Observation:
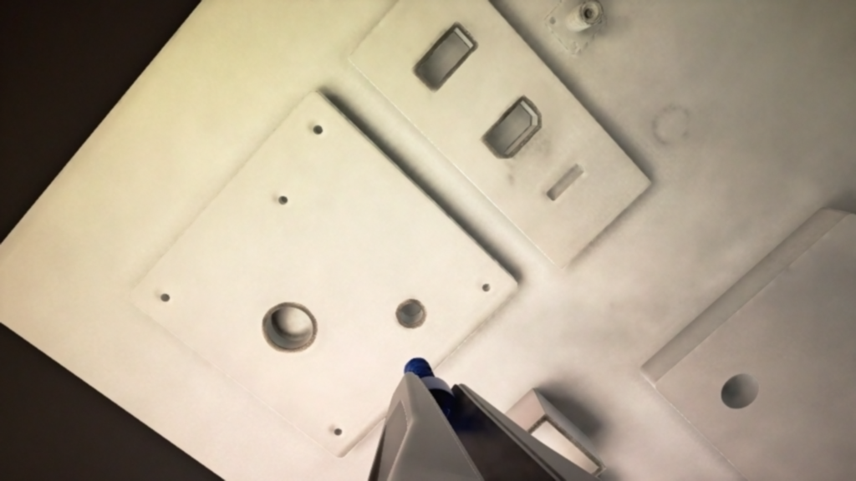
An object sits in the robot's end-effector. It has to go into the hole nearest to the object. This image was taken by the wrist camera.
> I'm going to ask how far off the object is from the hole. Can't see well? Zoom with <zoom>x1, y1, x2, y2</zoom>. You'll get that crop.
<zoom>310, 260, 480, 430</zoom>
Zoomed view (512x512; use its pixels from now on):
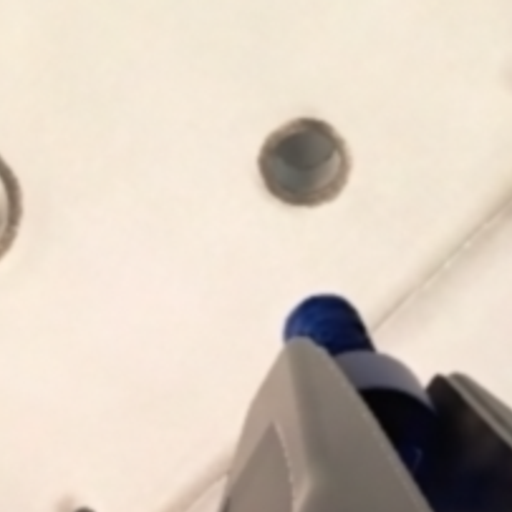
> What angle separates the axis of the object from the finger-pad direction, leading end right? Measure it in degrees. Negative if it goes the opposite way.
0
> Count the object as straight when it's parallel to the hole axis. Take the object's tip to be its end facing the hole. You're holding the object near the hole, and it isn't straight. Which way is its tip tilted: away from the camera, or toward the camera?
away
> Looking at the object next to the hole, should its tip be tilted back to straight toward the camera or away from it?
Its tip should be tilted back toward the camera.
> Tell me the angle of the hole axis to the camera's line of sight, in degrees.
23
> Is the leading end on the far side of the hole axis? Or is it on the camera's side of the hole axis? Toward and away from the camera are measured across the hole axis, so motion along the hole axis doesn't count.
camera's side
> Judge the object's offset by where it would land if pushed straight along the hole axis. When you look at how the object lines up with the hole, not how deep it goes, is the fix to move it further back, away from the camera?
Yes
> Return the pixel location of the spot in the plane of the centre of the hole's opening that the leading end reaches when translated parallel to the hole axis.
(304, 131)
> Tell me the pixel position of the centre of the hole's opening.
(305, 163)
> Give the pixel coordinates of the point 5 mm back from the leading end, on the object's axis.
(329, 349)
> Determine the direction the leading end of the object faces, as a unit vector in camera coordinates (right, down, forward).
[-0.17, -0.12, 0.98]
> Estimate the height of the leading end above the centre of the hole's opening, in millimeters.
53
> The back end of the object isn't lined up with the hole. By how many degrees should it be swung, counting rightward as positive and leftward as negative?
-7°
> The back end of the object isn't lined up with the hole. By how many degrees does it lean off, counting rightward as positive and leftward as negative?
+7°
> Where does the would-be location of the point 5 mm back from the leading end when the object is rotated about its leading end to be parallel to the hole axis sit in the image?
(323, 356)
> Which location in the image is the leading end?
(321, 330)
